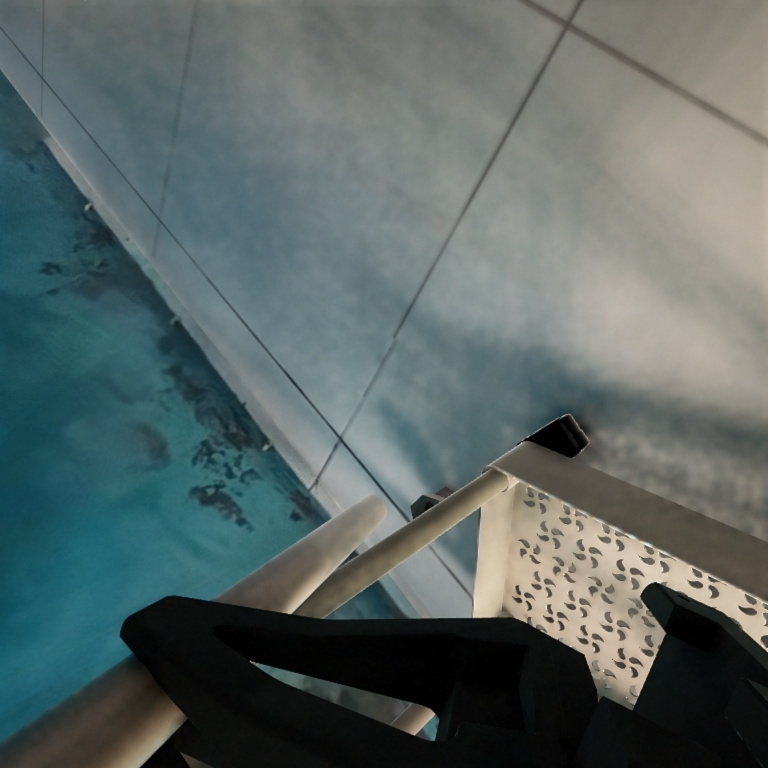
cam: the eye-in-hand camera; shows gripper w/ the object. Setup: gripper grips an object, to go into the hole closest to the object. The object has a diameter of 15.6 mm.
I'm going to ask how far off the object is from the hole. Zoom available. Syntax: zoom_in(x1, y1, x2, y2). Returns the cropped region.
zoom_in(300, 390, 490, 580)
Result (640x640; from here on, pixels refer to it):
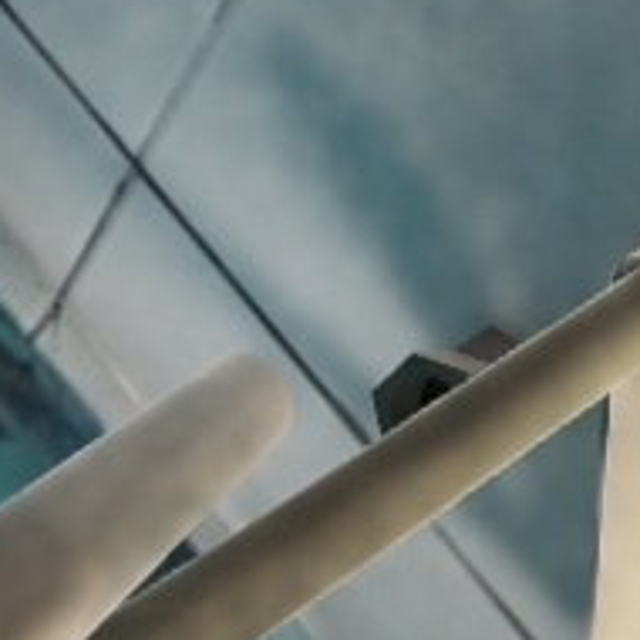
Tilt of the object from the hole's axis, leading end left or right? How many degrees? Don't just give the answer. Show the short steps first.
Leading end at (242, 404)
50 mm back along its center line: (155, 476)
If it were straight, that would be at (117, 418)
The difference has a component of 37.0 px right
At about 7.4 px/mm, that's 37.0 / 7.4 = 5.0 mm
Its back end leans asin(5.0 / 50) = 6° that way, so its leading end points left
So: left, 6°
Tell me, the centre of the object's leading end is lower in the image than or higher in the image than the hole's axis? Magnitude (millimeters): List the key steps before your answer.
Leading end at (242, 404), hole at (424, 410)
Gap along the axis ≈ 161.4 mm
Pushed straight in, it lands at (459, 379)
Its miss has a component of 32.2 px up in the image
Scale that way ≈ 4.34 px/mm
Offset = 32.2 / 4.34 = 7.4 mm
So: higher, 7.4 mm
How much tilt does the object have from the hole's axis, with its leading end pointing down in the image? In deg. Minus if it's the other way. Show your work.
Leading end at (242, 404)
50 mm back along its center line: (155, 476)
If it were straight, that would be at (117, 418)
The difference has a component of 57.0 px down in the image
At about 8.19 px/mm, that's 57.0 / 8.19 = 7.0 mm
Its back end leans asin(7.0 / 50) = 8° that way, so its leading end points up in the image
So: -8
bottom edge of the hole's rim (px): (425, 448)
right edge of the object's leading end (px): (293, 403)
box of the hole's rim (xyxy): [390, 374, 460, 447]
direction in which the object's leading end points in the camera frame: [0.20, 0.05, 0.98]
